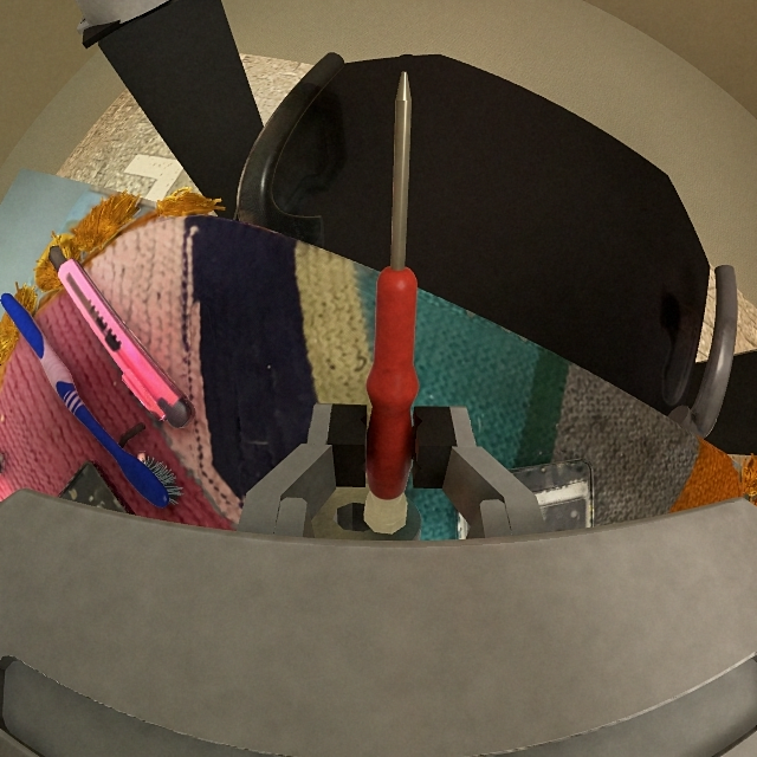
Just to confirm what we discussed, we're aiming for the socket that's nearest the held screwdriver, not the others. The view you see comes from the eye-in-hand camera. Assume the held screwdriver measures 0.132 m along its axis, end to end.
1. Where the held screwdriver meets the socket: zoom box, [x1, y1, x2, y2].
[250, 380, 500, 630]
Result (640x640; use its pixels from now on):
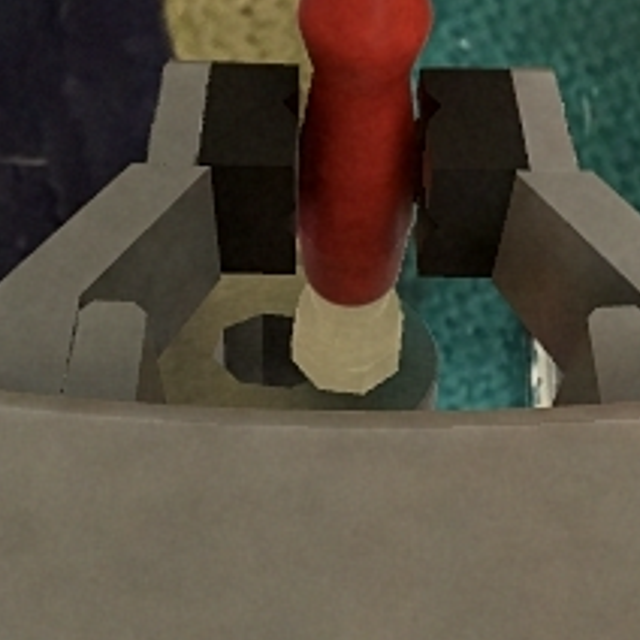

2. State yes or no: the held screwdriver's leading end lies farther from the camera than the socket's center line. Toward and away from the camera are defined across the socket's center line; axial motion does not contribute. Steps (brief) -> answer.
Leading end at (346, 350), socket at (275, 348)
Gap along the axis ≈ 4.9 mm
Pushed straight in, it lands at (345, 376)
Its miss has a component of 25.9 px closer to the camera
Scale that way ≈ 4.14 px/mm
Offset = 25.9 / 4.14 = 6.3 mm
Answer: No

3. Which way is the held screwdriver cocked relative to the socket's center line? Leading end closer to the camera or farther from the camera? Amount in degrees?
19 deg farther

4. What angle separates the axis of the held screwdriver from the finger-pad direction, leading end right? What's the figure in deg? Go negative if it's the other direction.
0

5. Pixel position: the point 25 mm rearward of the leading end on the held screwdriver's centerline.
(352, 240)

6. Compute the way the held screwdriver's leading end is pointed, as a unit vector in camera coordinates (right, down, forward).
[-0.02, 0.81, 0.59]

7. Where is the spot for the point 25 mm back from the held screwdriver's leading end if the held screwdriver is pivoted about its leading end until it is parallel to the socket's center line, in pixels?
(353, 198)
